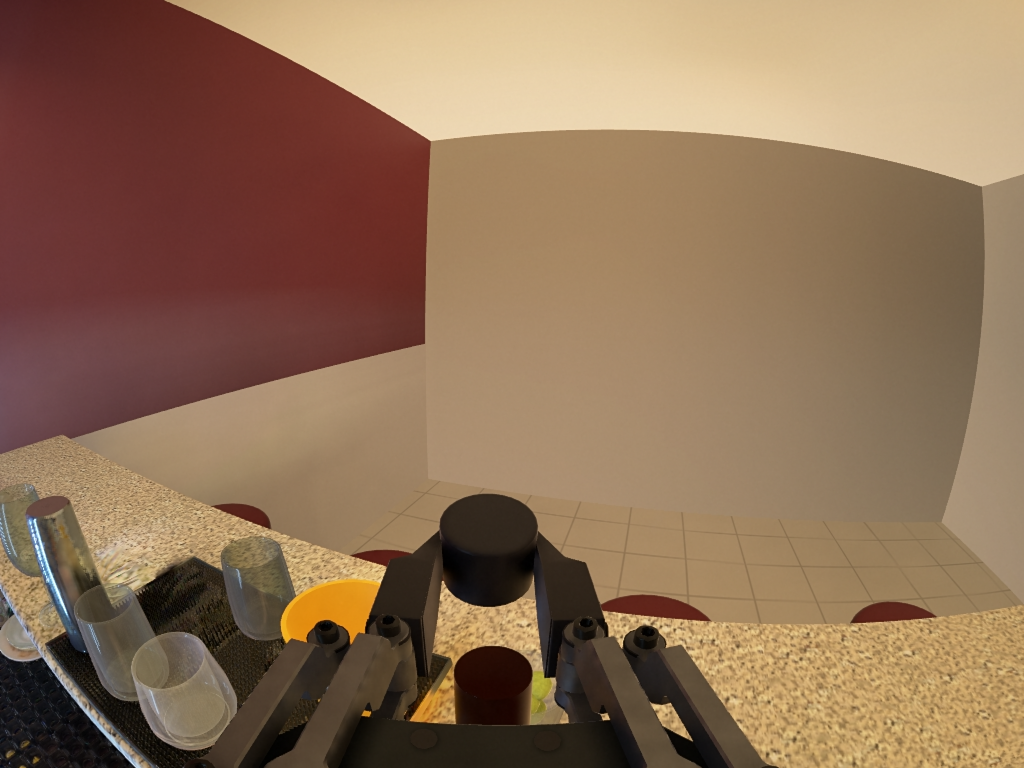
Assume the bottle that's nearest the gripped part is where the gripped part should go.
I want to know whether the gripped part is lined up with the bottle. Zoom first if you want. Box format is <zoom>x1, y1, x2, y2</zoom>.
<zoom>350, 420, 680, 750</zoom>
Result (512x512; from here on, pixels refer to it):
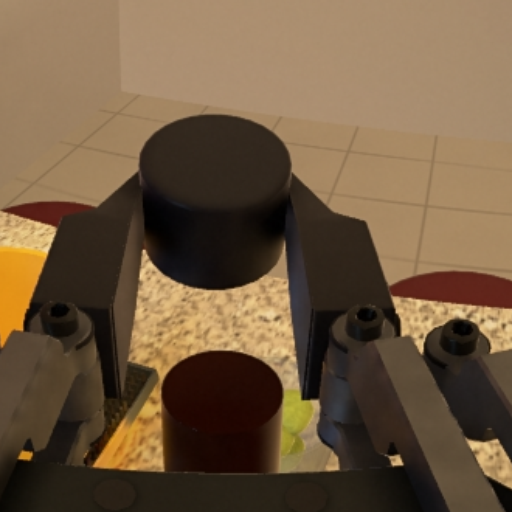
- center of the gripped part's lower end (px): (214, 237)
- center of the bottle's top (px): (222, 388)
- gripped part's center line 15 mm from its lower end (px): (214, 188)
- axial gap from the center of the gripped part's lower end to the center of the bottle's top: 33.5 mm
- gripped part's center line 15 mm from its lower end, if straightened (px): (214, 180)
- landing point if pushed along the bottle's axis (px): (213, 346)
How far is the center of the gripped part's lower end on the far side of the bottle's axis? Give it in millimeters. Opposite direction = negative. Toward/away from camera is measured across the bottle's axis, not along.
+14.8
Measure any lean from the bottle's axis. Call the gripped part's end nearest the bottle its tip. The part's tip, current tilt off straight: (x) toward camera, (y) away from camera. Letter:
y
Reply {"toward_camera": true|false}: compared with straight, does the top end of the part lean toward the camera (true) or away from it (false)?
{"toward_camera": true}
